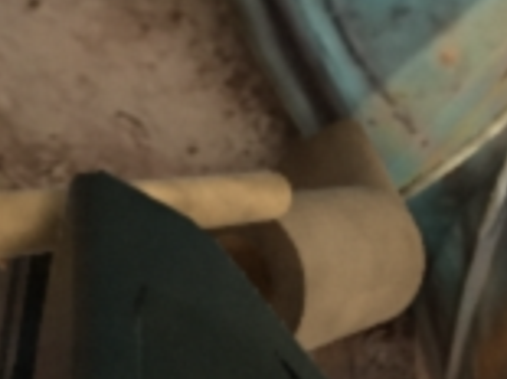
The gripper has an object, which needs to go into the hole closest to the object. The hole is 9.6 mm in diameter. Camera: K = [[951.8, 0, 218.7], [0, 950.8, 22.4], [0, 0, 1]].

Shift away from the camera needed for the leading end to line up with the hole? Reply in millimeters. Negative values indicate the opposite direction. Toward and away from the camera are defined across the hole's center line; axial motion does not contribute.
7

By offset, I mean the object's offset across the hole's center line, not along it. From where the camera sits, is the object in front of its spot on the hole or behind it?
in front

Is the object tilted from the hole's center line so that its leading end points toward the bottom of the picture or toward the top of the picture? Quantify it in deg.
Up, 0.2°

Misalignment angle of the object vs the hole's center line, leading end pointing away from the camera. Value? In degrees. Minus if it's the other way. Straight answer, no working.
-5.2
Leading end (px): [272, 194]
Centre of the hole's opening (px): [232, 283]
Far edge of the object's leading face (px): [253, 198]
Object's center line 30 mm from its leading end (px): [33, 221]
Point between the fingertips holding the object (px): [193, 268]
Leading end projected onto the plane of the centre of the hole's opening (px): [280, 194]
